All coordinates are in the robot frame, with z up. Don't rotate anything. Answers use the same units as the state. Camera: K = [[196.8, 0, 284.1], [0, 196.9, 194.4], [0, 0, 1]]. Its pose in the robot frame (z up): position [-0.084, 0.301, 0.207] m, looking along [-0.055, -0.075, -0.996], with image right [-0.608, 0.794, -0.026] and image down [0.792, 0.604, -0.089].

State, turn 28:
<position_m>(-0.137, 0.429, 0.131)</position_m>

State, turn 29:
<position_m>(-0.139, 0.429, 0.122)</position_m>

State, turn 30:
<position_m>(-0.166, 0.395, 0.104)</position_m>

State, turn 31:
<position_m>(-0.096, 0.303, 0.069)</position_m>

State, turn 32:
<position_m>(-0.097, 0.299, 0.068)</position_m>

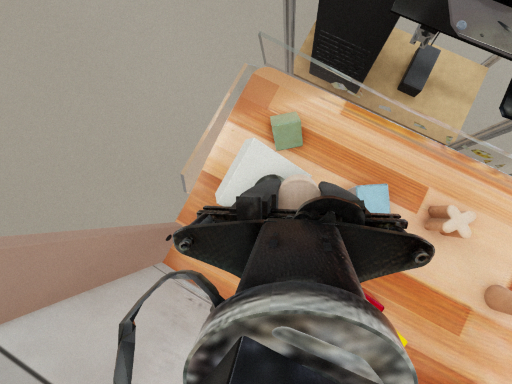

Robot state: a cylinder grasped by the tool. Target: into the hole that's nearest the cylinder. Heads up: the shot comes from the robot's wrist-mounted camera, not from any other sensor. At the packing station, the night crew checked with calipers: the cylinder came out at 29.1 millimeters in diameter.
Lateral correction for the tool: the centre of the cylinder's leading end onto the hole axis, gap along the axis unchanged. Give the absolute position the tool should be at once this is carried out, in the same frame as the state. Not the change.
(-0.085, 0.288, 0.074)
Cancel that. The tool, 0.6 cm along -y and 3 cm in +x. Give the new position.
(-0.067, 0.293, 0.068)
